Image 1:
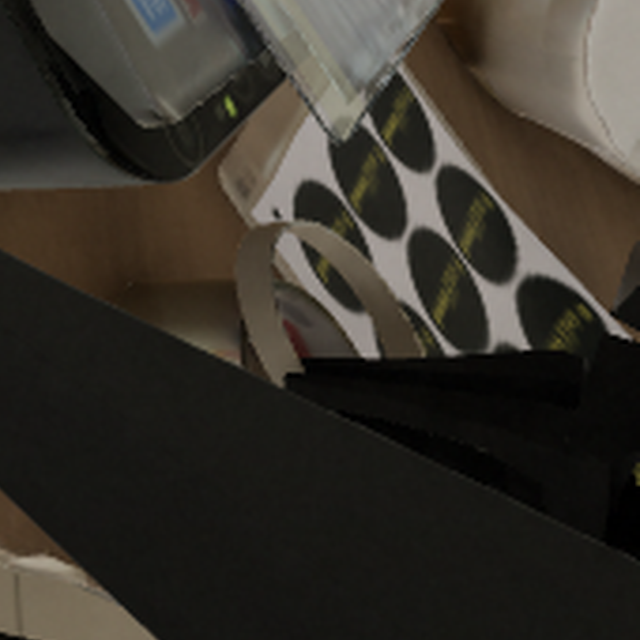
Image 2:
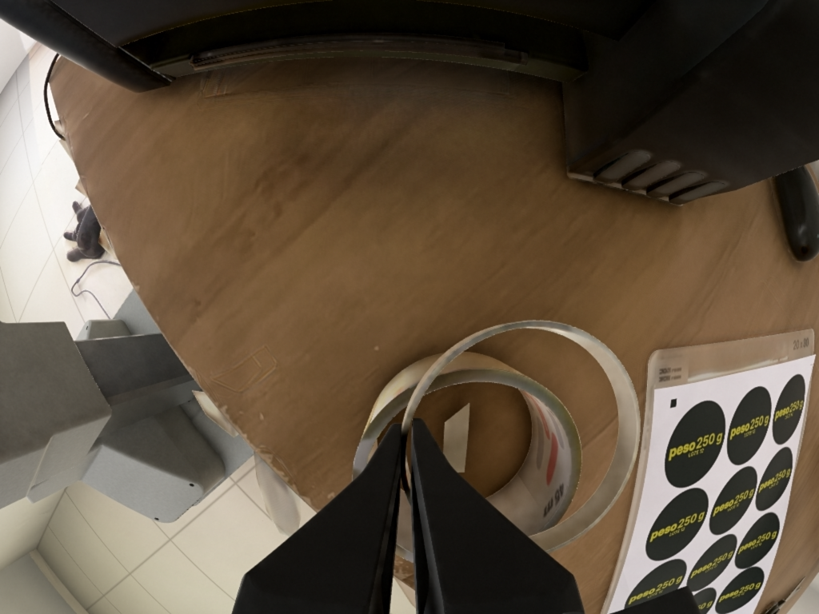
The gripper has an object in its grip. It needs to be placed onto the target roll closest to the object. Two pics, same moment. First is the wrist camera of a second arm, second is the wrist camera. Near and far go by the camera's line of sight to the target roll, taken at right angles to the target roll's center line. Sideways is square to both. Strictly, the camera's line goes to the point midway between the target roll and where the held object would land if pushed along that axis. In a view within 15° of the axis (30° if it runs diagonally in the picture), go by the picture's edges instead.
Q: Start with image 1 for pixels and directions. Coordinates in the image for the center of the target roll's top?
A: (319, 402)

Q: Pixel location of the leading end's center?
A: (317, 336)

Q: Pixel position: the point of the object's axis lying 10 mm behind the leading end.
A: (346, 335)

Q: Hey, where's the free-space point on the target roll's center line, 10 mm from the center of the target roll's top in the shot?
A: (349, 404)

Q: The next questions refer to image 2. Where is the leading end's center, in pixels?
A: (521, 442)

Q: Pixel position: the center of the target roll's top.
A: (472, 484)

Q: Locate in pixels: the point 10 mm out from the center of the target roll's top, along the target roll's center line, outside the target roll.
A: (477, 497)

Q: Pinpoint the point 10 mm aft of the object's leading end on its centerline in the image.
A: (530, 450)

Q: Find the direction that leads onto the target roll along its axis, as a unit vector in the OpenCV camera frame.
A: [0.00, 0.01, 1.00]

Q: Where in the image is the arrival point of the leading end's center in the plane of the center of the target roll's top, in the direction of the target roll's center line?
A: (517, 437)

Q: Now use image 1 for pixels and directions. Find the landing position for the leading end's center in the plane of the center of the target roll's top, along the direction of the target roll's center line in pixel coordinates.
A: (302, 335)

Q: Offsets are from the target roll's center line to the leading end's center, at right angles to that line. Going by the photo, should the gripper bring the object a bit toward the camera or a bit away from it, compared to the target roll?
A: A bit toward the camera, 3.6 mm.

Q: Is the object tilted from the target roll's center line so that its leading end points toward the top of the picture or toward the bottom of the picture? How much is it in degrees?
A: Down, 4 degrees

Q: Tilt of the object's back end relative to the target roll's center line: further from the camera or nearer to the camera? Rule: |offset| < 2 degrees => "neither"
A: Nearer

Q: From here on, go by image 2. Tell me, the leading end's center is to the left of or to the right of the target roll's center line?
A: Right

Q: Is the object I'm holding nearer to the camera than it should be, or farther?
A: It's nearer than it should be.
